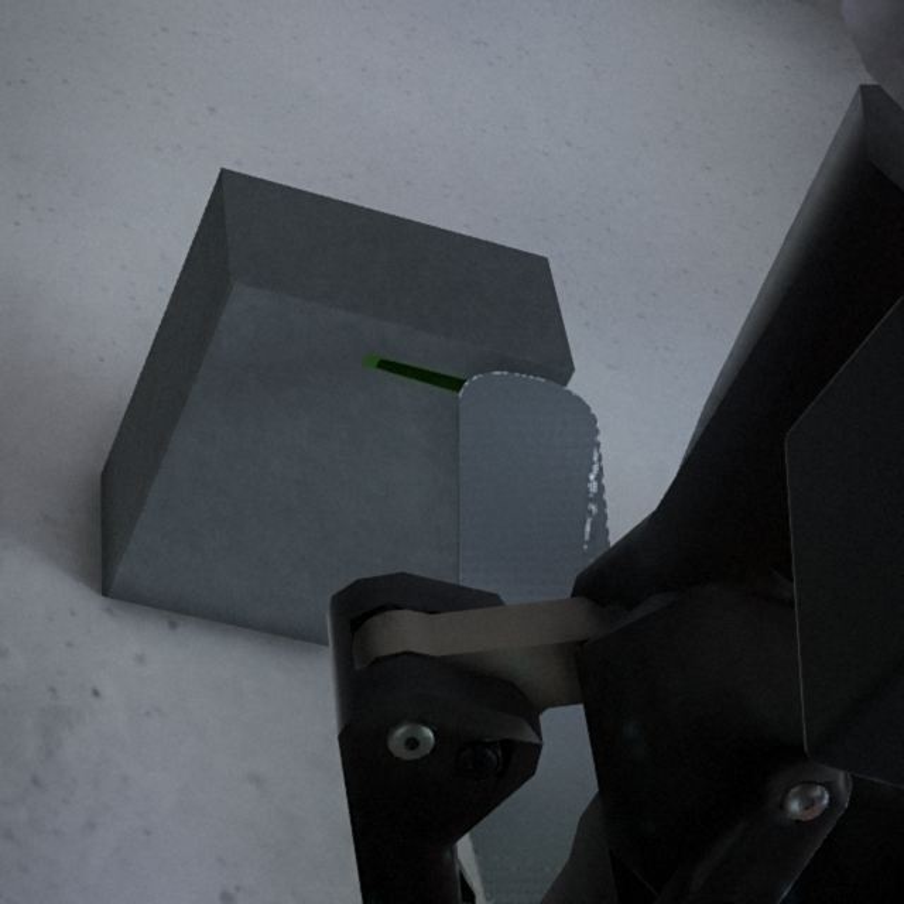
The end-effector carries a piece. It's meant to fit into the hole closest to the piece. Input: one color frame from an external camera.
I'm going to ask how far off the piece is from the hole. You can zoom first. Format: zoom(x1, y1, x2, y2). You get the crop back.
zoom(370, 210, 800, 640)
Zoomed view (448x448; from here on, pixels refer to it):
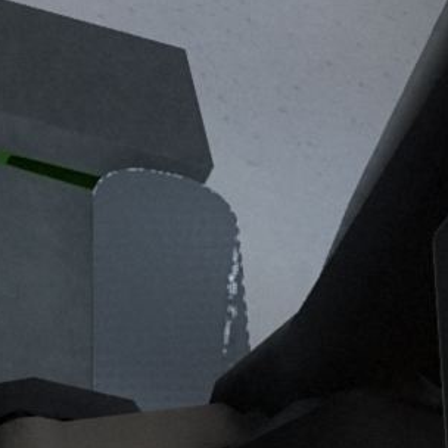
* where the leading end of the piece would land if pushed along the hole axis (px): (156, 140)
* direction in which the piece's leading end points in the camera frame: [-0.01, -0.64, 0.77]
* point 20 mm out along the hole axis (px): (91, 242)
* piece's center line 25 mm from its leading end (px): (168, 259)
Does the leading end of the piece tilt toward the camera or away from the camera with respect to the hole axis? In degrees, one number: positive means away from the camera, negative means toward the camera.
-1
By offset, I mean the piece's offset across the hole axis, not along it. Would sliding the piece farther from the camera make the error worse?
No
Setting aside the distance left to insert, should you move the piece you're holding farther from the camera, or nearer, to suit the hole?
Farther
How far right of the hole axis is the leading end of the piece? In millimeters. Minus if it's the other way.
15.7
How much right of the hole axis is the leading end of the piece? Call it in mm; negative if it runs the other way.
15.7
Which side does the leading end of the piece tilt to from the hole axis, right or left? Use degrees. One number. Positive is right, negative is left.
6
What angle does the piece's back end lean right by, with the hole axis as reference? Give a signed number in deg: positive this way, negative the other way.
-6
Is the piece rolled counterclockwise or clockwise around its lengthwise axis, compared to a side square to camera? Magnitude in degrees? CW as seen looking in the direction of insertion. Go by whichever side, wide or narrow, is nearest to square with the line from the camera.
18° clockwise
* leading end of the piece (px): (163, 173)
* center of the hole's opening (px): (80, 179)
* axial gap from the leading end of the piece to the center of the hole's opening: 10.9 mm
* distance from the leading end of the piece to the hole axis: 16.7 mm
